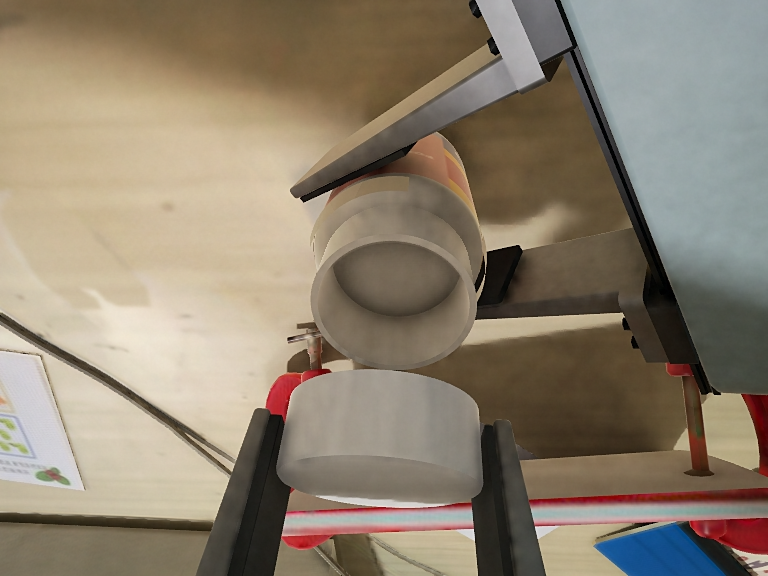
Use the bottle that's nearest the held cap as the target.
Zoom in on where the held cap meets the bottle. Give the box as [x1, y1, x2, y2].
[190, 130, 620, 560]
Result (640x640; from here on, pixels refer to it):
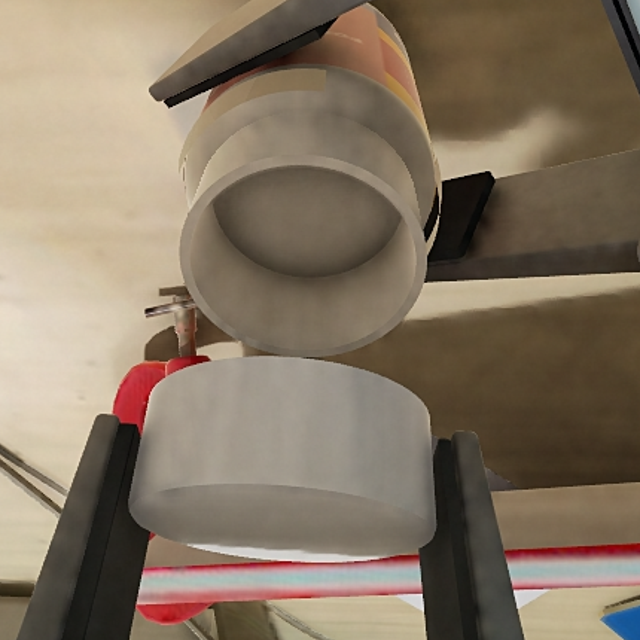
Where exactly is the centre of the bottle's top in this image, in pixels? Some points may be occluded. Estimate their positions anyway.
(301, 267)
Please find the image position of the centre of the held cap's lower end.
(288, 419)
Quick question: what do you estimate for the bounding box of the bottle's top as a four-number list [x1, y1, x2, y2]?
[178, 154, 427, 359]
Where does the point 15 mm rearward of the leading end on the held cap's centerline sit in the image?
(282, 502)
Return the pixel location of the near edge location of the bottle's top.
(310, 153)
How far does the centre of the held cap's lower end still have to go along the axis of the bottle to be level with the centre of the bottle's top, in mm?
15.1 mm
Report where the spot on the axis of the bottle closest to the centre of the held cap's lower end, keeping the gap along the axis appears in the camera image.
(298, 319)
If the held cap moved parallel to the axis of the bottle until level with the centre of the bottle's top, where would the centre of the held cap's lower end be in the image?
(292, 362)
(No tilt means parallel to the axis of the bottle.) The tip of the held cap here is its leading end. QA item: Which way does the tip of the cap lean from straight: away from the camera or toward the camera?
The tip leans 20.4° toward the camera.
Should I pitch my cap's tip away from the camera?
Yes.
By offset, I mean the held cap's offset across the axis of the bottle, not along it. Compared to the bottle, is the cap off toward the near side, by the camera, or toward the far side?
Toward the far side, 24.6 mm.
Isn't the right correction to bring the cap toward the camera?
Yes
